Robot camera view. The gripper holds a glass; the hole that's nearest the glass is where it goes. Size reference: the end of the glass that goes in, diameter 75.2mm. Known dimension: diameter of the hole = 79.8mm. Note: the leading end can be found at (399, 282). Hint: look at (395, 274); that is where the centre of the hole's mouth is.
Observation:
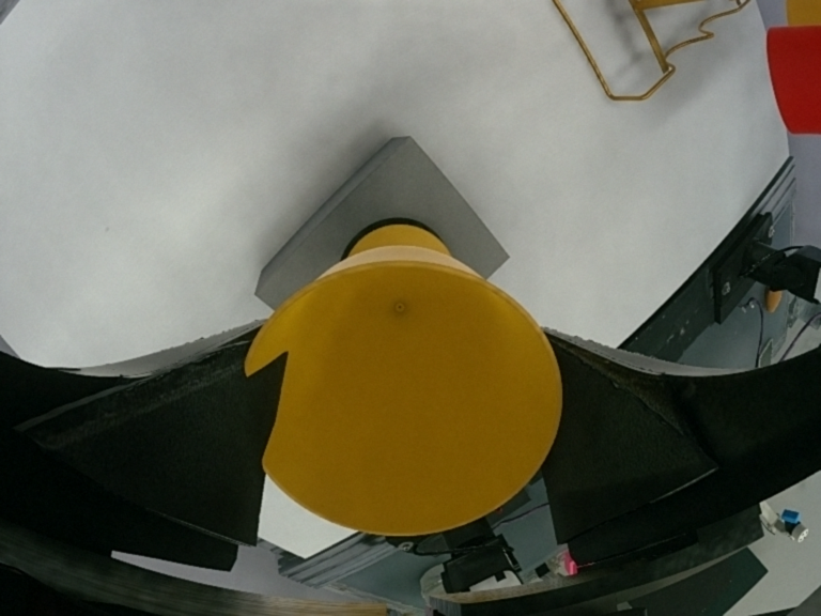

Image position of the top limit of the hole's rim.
(395, 217)
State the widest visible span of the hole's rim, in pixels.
115 px
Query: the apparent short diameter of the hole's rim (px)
105 px
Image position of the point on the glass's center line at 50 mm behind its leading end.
(400, 302)
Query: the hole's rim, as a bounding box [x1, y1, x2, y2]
[337, 217, 449, 326]
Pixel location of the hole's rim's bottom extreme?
(396, 326)
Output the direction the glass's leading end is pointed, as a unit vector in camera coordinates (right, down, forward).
[-0.03, -0.28, 0.96]
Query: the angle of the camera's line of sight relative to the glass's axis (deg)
12°
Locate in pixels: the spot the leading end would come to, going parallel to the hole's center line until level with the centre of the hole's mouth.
(394, 274)
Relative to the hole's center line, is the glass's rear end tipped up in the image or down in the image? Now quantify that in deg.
up, 8°
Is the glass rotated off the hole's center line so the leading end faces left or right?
right
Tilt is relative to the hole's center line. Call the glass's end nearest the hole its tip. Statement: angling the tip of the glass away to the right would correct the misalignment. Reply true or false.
false
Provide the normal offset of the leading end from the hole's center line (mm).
0.9 mm
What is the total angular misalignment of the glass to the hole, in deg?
16°
